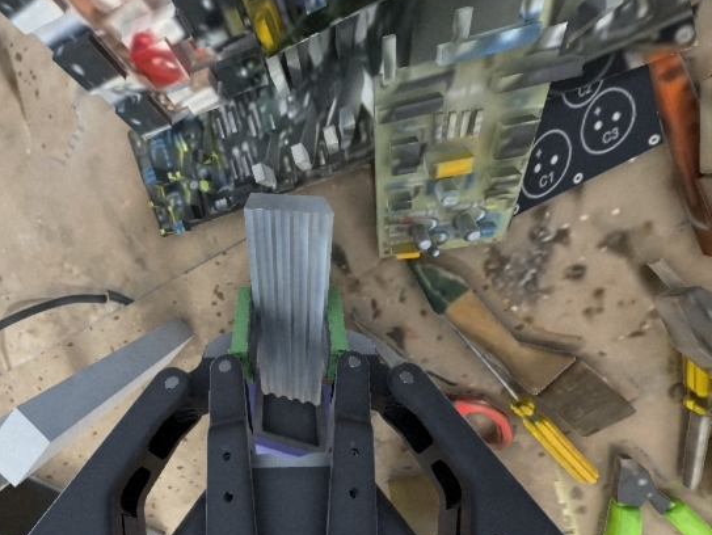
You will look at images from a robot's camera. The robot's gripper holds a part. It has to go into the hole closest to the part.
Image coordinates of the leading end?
(289, 379)

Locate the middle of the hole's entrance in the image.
(289, 411)

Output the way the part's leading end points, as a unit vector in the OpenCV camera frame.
[0.01, 0.87, 0.50]

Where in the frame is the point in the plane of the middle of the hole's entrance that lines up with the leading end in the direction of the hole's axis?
(289, 385)

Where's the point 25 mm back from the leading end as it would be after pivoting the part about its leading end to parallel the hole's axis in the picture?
(289, 359)

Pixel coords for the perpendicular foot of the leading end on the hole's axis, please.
(289, 406)

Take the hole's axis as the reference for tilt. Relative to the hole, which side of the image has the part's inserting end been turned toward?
Right

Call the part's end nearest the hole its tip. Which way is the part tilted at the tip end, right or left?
Right

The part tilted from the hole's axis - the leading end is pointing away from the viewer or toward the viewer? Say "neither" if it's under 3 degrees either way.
toward

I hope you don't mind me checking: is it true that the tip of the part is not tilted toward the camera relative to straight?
No

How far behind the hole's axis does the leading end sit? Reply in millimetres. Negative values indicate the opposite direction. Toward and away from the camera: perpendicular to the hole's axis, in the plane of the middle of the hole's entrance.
15.9
